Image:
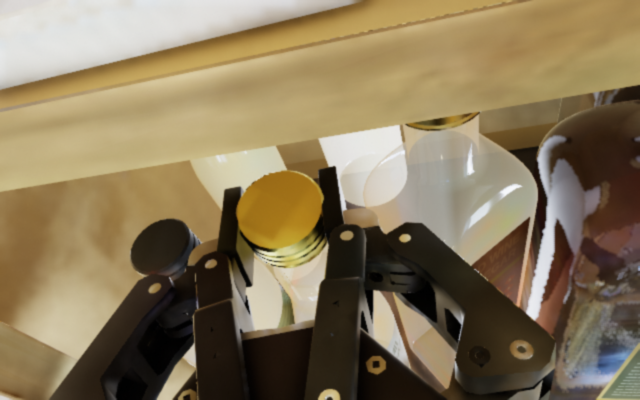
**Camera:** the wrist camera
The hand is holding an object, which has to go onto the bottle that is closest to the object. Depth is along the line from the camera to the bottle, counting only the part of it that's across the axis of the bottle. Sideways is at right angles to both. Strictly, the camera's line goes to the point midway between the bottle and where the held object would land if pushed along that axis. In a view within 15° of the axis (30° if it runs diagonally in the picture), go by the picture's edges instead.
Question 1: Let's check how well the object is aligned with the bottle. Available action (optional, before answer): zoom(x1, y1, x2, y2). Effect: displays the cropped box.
zoom(200, 120, 390, 310)
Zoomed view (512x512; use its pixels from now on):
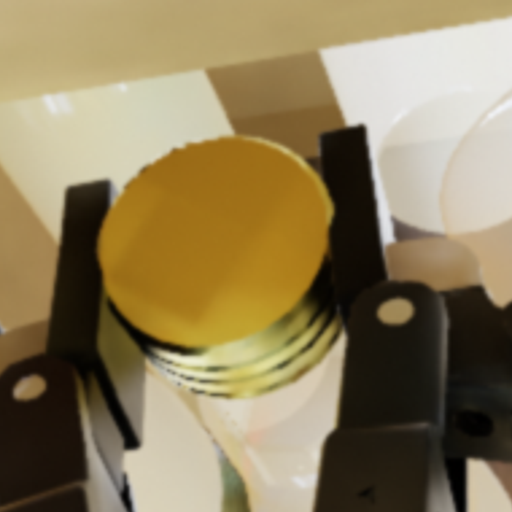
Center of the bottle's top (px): [291, 373]
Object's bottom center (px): [242, 291]
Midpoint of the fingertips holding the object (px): [231, 203]
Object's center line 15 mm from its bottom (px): [217, 246]
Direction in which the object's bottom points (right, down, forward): [0.18, 0.47, 0.87]
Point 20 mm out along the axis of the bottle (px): [255, 308]
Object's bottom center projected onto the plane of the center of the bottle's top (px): [284, 366]
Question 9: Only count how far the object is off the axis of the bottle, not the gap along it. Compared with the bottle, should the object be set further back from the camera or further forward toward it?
Further forward
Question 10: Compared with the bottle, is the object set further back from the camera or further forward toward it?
Further back
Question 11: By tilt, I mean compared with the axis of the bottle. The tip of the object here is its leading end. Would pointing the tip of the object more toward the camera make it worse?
No
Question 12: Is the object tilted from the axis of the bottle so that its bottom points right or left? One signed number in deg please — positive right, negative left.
0
